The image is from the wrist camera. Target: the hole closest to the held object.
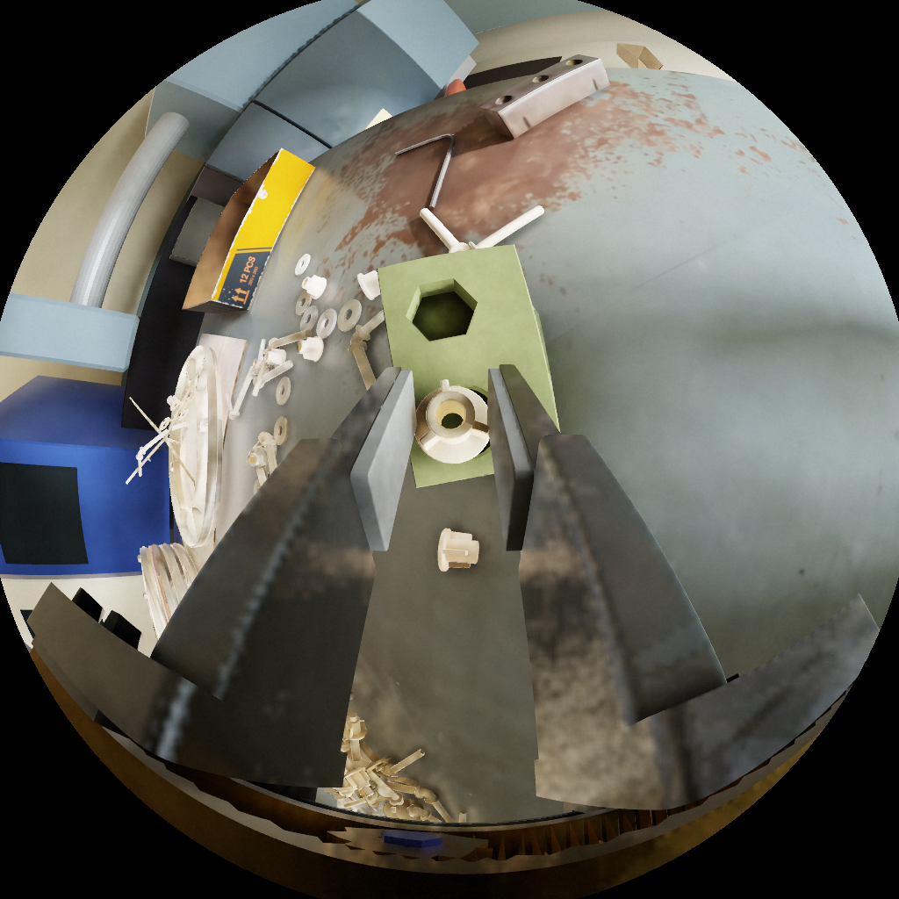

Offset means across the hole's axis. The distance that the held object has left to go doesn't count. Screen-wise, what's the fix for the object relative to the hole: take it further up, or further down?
Take it further up on the screen.

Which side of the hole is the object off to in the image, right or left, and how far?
Left, 3.7 mm

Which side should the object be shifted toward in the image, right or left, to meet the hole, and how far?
Right, 3.7 mm

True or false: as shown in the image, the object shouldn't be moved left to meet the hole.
True

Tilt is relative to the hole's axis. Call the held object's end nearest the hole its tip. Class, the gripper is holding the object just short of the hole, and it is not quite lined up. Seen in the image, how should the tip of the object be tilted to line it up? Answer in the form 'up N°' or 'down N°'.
up 8°
